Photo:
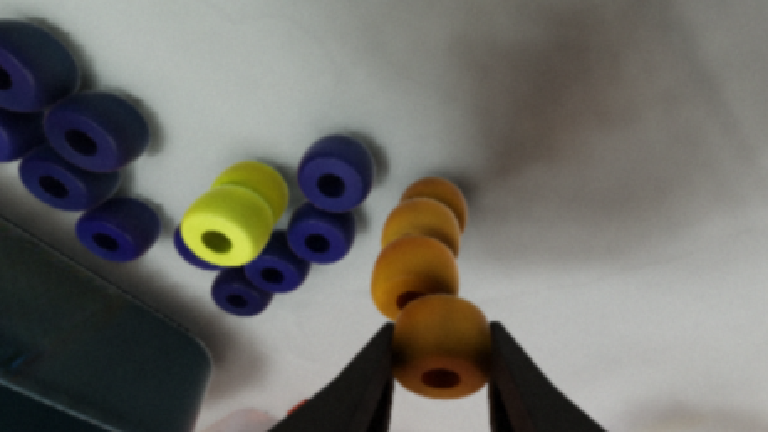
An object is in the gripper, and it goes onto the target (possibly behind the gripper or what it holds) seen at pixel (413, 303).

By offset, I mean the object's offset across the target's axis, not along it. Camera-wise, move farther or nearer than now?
Nearer
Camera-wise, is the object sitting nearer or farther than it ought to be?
farther
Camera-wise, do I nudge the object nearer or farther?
nearer
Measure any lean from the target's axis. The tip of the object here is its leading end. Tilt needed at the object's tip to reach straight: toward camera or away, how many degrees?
Away, 3°
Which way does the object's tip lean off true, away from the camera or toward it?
Toward
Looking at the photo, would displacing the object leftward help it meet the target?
Yes
